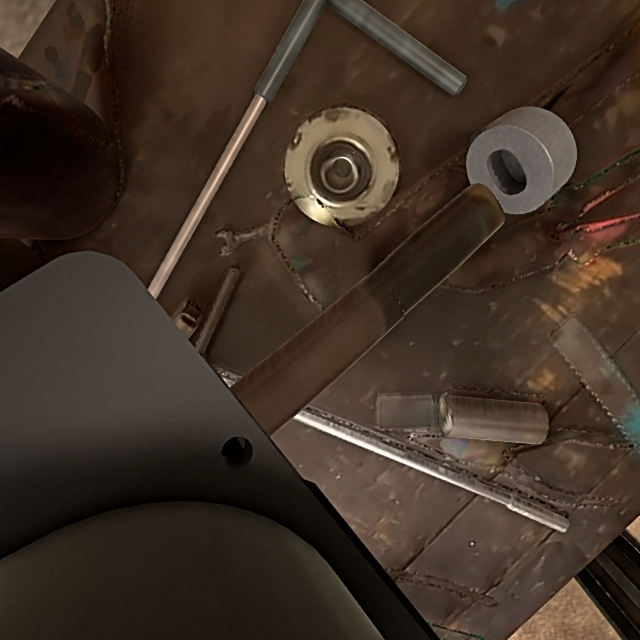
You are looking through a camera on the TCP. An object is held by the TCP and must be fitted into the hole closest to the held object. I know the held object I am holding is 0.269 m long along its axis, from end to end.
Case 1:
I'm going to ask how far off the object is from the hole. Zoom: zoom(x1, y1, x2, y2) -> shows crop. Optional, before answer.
zoom(300, 70, 600, 370)
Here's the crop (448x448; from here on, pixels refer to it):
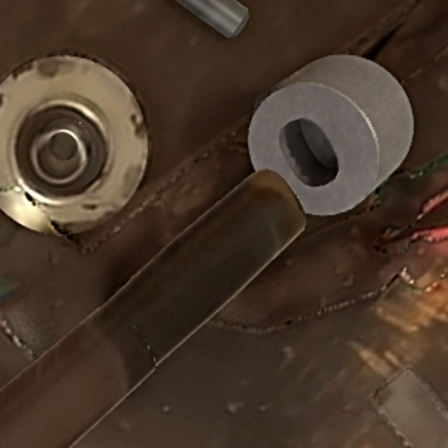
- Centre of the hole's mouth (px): (308, 153)
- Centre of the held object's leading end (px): (283, 196)
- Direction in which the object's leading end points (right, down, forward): [0.74, -0.63, 0.26]
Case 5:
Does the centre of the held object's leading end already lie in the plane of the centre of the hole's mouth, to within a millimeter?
No
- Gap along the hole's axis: 26.8 mm
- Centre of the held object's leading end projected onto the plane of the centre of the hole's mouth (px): (336, 151)
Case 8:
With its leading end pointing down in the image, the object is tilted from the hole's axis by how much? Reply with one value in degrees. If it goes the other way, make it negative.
0
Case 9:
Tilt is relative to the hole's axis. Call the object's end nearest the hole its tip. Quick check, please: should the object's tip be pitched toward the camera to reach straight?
No
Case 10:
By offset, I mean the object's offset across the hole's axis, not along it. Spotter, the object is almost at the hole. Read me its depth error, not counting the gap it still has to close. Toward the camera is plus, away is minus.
+8.0 mm
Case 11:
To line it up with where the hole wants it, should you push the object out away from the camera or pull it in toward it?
Push out
